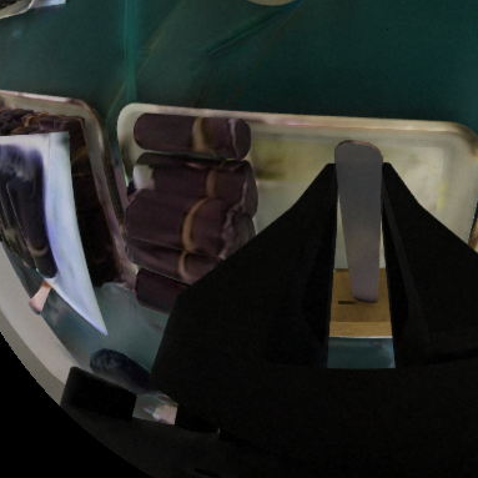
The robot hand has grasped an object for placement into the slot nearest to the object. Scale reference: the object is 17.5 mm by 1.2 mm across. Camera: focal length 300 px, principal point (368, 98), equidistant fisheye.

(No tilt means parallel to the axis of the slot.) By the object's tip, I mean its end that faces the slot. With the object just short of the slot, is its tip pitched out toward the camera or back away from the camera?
Back away from the camera

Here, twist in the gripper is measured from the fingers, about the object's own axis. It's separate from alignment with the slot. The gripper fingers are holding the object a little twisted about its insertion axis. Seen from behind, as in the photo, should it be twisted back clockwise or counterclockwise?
Counterclockwise

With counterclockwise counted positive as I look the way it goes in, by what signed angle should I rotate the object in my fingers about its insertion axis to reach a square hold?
12.6°

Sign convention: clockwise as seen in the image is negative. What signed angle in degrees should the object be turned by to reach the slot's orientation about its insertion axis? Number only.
12.3

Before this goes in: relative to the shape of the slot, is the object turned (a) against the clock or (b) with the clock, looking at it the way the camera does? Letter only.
b

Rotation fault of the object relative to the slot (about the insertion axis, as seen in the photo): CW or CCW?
CW

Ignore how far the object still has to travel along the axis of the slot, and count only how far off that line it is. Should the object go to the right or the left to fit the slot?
It should go to the left.
